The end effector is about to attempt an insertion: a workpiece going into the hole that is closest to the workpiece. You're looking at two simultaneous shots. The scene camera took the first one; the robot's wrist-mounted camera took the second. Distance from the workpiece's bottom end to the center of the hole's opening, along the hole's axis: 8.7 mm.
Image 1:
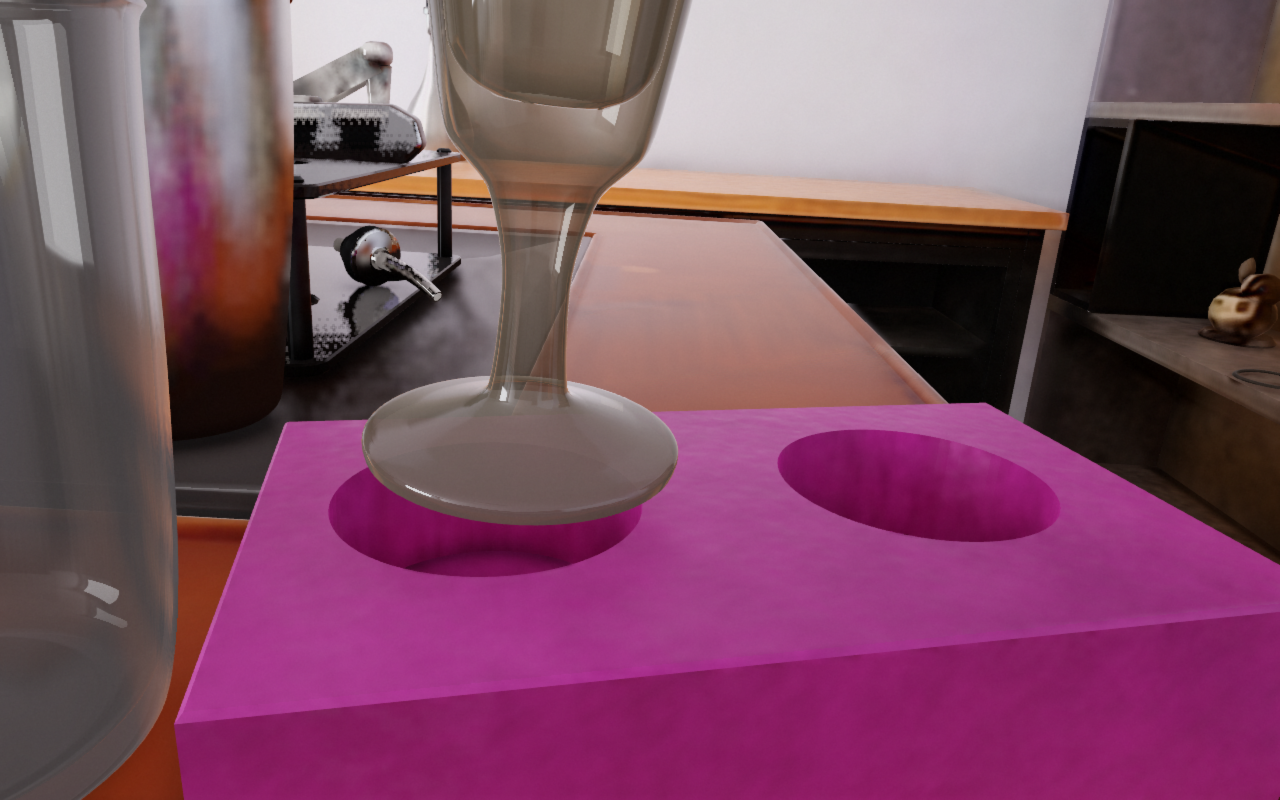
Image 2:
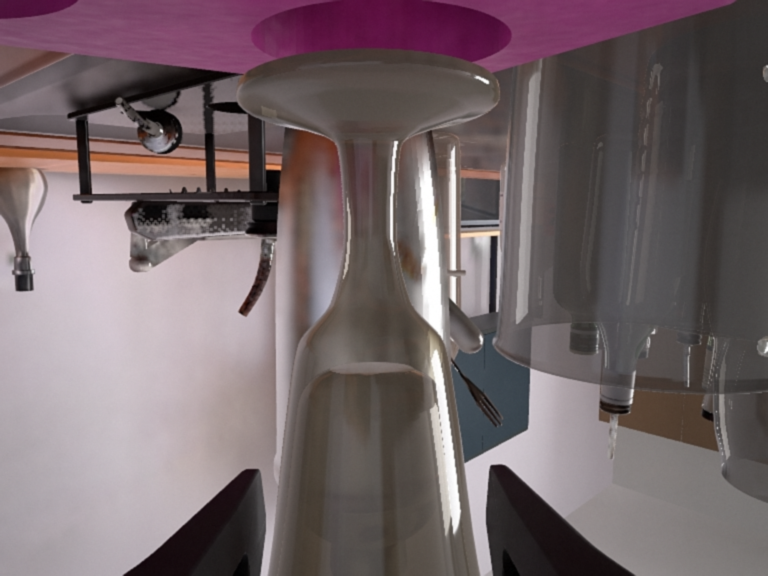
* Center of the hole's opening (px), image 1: [489, 498]
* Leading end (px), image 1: [523, 447]
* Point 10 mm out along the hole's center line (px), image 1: [490, 432]
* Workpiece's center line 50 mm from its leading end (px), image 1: [547, 52]
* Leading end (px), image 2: [368, 92]
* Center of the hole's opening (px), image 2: [381, 43]
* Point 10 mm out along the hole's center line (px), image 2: [381, 105]
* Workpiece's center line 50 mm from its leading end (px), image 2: [372, 397]
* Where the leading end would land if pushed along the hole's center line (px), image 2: [368, 35]
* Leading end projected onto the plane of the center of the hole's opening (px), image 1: [522, 506]

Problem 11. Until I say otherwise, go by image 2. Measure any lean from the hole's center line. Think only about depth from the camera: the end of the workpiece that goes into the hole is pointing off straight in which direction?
Away from the camera

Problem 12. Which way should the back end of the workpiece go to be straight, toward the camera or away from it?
Away from the camera, by 4°.

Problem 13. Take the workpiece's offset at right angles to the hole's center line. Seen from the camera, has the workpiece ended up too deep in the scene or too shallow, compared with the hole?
Too shallow

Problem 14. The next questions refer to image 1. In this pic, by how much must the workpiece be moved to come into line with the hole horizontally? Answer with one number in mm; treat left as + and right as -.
+4 mm

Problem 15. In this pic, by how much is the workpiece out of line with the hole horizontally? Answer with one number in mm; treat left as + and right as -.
-4 mm
